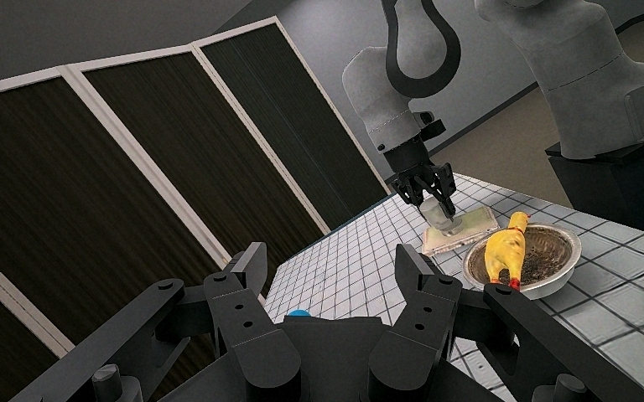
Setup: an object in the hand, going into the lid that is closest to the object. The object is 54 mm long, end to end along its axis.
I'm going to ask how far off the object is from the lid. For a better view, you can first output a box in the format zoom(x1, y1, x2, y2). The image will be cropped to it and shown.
zoom(380, 180, 480, 280)
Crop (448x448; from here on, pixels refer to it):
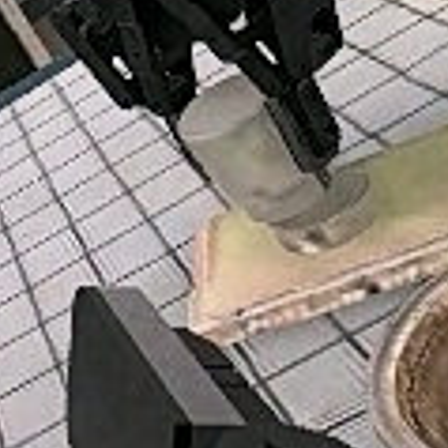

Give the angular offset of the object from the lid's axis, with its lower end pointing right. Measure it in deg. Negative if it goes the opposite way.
+3

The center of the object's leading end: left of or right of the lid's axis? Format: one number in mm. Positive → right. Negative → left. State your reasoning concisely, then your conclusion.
Lower end at (288,191), lid at (316,199)
Gap along the axis ≈ 5.6 mm
Pushed straight in, it lands at (294,201)
Its miss has a component of 20.0 px left
Scale that way ≈ 2.36 px/mm
Offset = 20.0 / 2.36 = 8.5 mm
So: -8.5
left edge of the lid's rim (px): (271,221)
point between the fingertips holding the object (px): (266,158)
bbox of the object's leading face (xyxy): [245, 160, 333, 223]
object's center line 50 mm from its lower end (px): (228,108)
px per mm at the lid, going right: 2.4
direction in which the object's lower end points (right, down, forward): [0.62, 0.76, 0.20]
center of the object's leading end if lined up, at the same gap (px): (310,189)
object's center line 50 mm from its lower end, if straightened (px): (232,103)
